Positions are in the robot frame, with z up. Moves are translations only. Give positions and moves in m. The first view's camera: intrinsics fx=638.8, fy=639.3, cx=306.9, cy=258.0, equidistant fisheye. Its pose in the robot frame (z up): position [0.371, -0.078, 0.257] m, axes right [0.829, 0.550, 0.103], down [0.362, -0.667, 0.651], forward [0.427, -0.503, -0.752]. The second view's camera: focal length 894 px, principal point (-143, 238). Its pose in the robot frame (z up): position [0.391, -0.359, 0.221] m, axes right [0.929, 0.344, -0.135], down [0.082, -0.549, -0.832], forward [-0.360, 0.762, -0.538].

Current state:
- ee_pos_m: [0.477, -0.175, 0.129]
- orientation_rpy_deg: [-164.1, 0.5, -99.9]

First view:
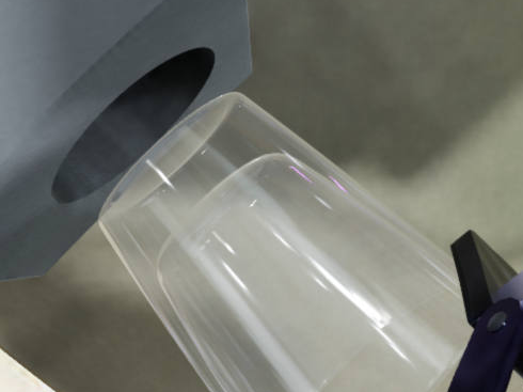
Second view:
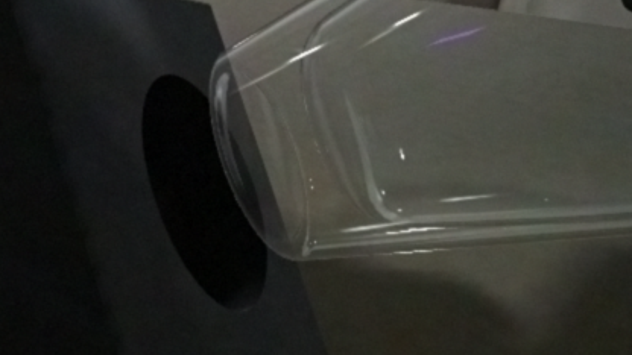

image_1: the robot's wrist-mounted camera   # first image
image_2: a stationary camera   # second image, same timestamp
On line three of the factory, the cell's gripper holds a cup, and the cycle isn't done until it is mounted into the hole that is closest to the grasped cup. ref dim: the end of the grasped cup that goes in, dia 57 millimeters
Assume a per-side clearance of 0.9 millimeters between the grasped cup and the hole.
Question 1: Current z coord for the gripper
0.129 m

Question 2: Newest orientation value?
[-164.1, 0.5, -99.9]

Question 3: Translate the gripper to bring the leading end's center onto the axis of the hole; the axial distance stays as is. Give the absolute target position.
[0.478, -0.178, 0.126]

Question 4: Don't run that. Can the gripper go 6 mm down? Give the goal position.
[0.477, -0.175, 0.123]
